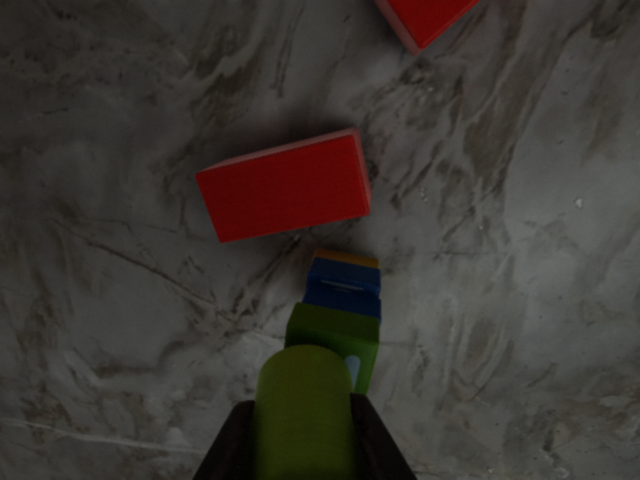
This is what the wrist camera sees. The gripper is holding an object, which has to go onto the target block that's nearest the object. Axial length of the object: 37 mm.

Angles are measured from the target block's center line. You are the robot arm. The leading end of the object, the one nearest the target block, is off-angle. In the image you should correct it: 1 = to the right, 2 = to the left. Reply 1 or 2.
1
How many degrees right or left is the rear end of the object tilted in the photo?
11° right.
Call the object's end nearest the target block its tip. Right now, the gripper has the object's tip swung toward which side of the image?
Left
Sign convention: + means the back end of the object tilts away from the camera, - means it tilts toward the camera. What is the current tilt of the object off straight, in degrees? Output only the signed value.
-3
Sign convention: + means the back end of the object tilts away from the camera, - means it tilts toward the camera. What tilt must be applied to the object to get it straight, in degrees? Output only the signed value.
+3
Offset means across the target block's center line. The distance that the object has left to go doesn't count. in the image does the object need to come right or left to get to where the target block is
right
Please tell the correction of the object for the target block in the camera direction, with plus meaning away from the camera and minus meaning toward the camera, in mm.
-1.0 mm
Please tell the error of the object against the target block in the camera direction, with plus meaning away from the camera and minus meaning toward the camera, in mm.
+1.0 mm
